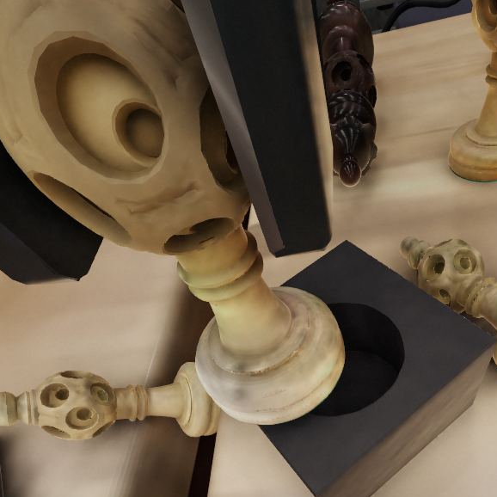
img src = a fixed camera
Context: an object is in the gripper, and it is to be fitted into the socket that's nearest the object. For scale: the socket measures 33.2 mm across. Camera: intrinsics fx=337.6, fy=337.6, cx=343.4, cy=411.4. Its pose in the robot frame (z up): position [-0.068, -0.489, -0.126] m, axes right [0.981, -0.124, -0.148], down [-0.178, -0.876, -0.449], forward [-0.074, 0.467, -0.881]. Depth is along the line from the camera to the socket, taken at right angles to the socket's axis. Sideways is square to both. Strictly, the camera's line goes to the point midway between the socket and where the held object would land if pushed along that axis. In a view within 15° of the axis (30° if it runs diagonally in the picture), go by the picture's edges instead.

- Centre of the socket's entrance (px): (334, 354)
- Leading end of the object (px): (277, 364)
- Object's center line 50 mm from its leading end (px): (104, 54)
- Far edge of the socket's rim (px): (312, 308)
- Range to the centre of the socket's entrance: 8.3 cm
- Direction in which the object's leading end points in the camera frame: [0.15, 0.46, 0.88]
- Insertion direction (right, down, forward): [0.15, 0.45, 0.88]
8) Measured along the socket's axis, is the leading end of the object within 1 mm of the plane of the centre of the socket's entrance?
No
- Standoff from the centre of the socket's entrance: 5.7 mm
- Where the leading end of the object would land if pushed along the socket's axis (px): (285, 378)
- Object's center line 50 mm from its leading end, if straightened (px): (104, 56)
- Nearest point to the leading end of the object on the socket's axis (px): (329, 339)
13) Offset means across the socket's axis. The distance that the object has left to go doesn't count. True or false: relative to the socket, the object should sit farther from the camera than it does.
True
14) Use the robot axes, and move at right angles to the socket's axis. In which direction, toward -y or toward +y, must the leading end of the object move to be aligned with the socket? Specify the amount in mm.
+y, 4.2 mm
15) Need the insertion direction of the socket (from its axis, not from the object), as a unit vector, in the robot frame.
[0.00, 0.00, -1.00]
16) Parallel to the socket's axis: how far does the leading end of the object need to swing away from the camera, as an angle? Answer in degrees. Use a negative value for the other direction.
0
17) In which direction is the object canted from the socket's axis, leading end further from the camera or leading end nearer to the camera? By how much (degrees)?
0°
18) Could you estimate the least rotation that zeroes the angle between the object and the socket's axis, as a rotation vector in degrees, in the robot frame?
[0, 0, 0]
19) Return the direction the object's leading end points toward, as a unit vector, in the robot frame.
[0.00, -0.01, -1.00]
